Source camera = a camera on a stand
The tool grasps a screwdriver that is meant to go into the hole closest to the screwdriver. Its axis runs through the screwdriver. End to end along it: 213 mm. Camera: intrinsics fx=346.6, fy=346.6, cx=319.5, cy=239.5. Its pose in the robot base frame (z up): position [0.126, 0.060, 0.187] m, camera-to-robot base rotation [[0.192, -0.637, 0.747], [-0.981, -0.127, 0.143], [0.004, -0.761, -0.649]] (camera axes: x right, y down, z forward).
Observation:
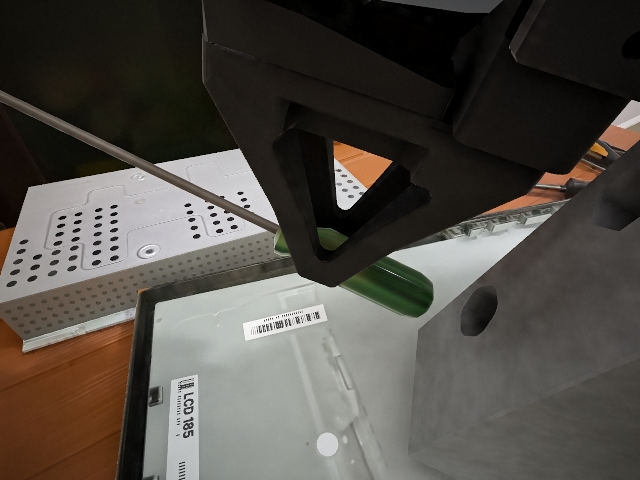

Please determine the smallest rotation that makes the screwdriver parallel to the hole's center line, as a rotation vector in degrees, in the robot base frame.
[2, 0, 0]
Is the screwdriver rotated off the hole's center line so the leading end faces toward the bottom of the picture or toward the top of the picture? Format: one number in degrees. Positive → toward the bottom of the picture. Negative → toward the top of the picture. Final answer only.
-1
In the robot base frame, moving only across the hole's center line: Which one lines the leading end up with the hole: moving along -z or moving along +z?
+z
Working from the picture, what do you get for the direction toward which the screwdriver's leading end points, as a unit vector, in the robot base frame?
[-0.09, -0.94, -0.34]
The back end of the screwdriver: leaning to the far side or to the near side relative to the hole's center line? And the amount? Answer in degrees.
1° to the far side
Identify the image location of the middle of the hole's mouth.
(477, 310)
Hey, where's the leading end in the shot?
(428, 302)
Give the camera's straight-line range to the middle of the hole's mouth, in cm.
14.6 cm
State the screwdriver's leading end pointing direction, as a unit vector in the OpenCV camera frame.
[0.90, 0.43, 0.02]
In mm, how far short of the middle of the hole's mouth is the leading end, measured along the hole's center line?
17.8 mm
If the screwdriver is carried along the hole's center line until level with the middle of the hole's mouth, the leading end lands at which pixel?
(469, 323)
